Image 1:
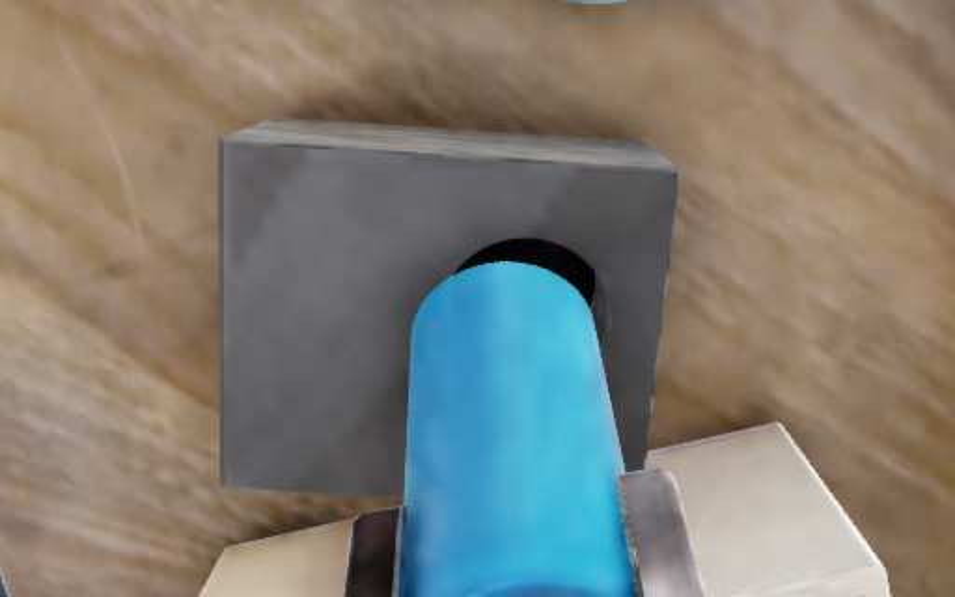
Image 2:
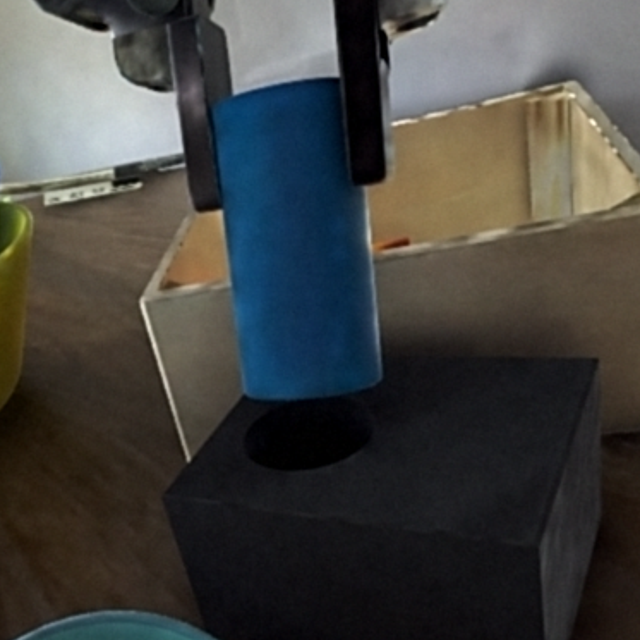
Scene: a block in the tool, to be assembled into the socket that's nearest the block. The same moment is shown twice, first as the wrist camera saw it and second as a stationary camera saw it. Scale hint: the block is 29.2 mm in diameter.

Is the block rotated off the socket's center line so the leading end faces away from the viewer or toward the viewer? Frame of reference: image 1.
toward
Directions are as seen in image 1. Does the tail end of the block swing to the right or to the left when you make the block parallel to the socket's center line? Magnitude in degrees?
1° left
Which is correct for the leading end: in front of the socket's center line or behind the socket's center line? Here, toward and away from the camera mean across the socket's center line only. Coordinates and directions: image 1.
in front
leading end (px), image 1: (502, 336)
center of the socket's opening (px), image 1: (524, 322)
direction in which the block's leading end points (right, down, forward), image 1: [-0.03, -0.58, 0.81]
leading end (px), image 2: (311, 386)
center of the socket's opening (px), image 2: (307, 431)
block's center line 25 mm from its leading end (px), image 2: (299, 269)
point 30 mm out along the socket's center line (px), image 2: (282, 313)
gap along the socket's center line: 13 mm
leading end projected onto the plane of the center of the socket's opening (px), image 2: (322, 436)
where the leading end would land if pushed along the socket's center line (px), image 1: (502, 313)
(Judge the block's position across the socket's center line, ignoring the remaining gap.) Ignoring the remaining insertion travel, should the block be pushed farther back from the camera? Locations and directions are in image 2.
Yes.
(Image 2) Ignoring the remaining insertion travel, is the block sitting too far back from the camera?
No.
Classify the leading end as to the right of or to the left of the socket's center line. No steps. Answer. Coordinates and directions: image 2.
right
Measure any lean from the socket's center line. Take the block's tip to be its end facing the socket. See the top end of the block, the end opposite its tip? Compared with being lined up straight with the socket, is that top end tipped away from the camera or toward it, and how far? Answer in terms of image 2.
Away from the camera, 20 degrees.
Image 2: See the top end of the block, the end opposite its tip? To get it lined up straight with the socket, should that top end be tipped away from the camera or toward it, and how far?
Toward the camera, 20 degrees.
